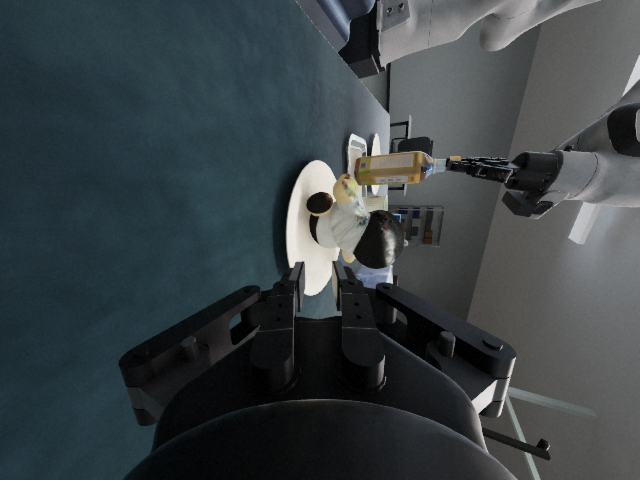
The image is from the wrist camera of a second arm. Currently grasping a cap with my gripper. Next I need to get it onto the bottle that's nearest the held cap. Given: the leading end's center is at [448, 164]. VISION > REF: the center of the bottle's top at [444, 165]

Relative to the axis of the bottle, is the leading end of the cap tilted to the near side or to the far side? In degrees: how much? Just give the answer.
0 deg
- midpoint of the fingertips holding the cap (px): [450, 163]
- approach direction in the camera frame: [-0.91, -0.08, 0.41]
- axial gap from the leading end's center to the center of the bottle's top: 7.7 mm
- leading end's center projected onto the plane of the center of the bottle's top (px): [444, 164]
